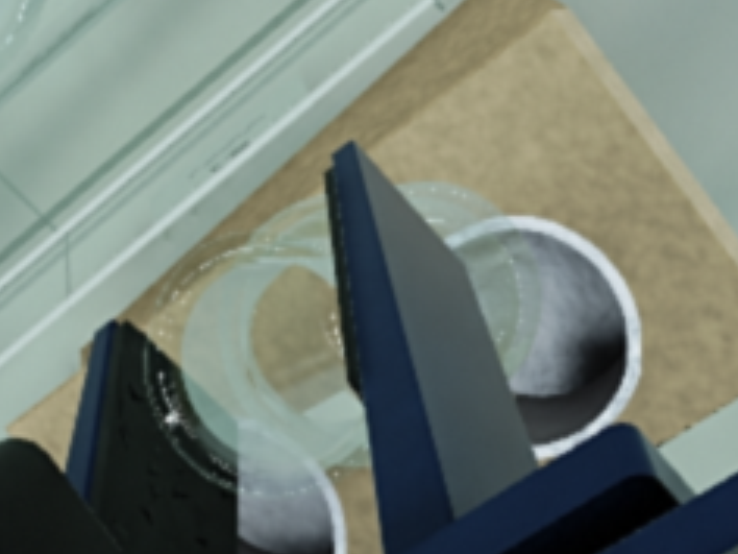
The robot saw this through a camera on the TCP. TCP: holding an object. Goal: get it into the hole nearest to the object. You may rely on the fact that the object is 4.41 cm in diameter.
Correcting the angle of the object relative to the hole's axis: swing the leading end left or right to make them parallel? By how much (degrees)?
4 degrees left
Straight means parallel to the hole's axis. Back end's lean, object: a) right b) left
b
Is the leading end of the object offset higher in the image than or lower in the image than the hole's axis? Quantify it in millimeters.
11 mm higher
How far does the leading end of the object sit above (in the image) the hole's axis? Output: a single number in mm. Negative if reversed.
11
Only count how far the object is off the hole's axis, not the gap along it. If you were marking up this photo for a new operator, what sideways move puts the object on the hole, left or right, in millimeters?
Right, 15 mm
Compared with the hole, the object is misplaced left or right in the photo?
Left
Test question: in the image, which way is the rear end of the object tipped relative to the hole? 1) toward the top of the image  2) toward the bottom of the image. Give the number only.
1
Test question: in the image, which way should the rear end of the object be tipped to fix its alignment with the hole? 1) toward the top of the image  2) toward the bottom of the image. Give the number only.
2
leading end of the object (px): (430, 295)
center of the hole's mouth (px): (515, 339)
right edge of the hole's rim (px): (630, 347)
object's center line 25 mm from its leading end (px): (395, 310)
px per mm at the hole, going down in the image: 4.8
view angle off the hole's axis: 16 degrees
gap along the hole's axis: 15 mm
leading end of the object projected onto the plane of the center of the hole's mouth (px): (445, 280)
